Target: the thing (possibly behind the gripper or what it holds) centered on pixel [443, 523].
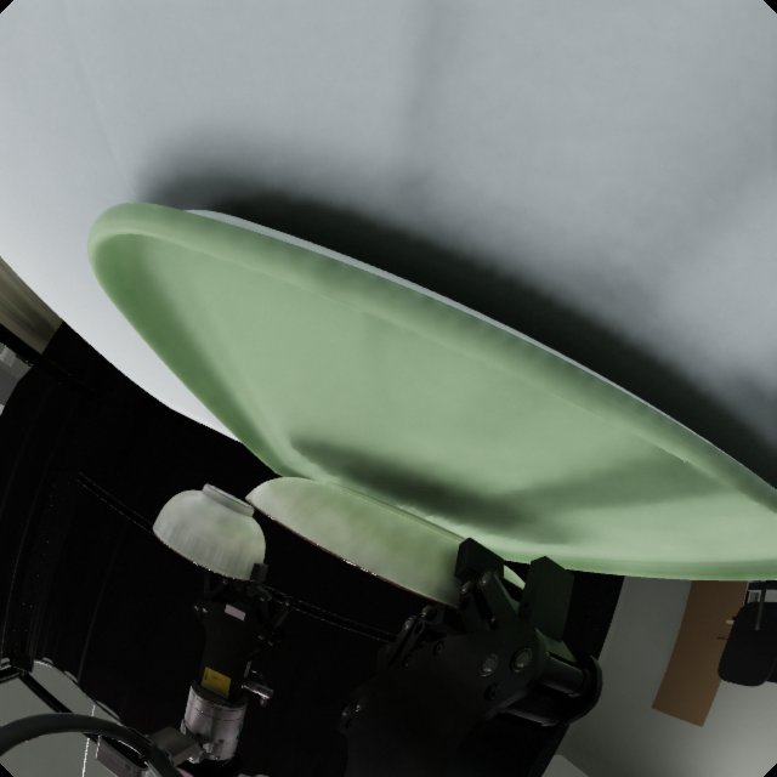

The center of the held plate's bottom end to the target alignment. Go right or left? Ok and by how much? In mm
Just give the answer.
Right, 19 mm
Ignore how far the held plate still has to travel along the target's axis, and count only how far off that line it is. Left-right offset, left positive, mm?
19 mm
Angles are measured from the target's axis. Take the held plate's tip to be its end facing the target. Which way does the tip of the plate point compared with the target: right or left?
Right
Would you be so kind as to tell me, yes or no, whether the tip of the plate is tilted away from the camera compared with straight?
Yes
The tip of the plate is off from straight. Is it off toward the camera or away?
away
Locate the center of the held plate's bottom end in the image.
[408, 523]
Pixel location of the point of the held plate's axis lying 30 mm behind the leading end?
[387, 569]
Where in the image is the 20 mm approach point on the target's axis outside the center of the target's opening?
[431, 554]
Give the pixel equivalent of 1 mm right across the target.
1.7
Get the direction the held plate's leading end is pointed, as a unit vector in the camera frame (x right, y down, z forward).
[0.43, -0.82, 0.38]
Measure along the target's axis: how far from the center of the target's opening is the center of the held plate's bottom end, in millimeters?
7 mm
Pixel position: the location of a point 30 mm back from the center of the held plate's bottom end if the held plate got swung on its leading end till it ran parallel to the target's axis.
[390, 570]
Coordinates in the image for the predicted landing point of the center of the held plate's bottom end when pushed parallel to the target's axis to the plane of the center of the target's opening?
[413, 512]
